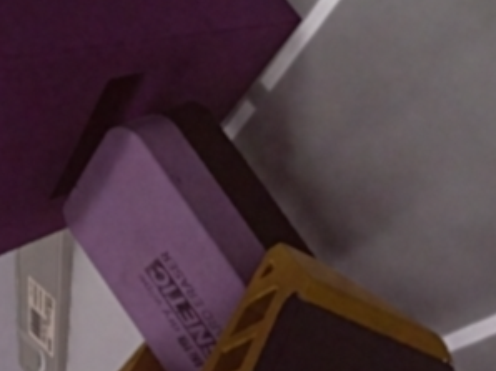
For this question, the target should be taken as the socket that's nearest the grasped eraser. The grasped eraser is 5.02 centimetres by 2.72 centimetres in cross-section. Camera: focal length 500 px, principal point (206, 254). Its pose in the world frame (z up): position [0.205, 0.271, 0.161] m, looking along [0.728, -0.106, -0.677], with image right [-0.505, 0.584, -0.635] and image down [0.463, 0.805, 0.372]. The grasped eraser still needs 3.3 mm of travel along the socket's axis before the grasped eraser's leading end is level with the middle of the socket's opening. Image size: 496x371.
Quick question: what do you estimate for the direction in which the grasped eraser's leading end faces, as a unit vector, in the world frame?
[-0.04, -1.00, 0.02]
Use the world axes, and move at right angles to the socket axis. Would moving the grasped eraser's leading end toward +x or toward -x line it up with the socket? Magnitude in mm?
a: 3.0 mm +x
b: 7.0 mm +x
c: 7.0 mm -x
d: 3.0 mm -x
d
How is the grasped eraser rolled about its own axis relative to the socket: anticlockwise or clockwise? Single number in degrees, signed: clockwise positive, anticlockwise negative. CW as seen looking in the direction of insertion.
0
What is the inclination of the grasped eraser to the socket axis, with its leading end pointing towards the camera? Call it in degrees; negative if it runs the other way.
3
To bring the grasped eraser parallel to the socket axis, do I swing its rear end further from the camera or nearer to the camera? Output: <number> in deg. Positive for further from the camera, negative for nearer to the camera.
-3
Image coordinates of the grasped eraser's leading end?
(119, 152)
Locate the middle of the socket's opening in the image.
(115, 136)
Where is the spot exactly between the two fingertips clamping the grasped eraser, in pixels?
(225, 294)
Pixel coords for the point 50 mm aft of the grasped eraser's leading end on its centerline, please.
(220, 295)
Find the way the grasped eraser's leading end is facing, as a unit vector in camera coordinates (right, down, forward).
[-0.58, -0.81, 0.06]
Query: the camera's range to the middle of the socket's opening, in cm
14.7 cm
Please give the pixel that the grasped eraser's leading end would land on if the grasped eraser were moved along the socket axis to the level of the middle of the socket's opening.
(112, 142)
